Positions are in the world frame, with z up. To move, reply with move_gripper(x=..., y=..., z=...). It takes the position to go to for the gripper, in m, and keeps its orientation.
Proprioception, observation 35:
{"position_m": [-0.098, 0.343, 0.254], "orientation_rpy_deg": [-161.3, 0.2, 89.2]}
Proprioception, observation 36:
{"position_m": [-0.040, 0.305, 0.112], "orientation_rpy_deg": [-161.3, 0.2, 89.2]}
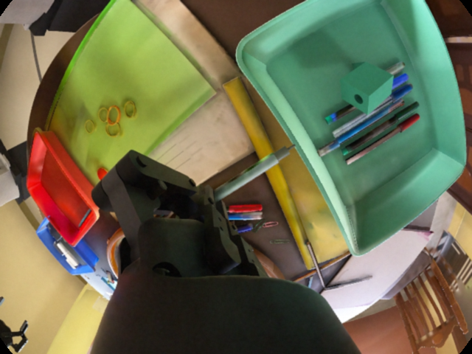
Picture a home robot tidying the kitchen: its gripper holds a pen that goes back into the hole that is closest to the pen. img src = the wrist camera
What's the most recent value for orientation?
[-161.3, 0.2, 89.2]
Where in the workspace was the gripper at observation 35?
[-0.098, 0.343, 0.254]
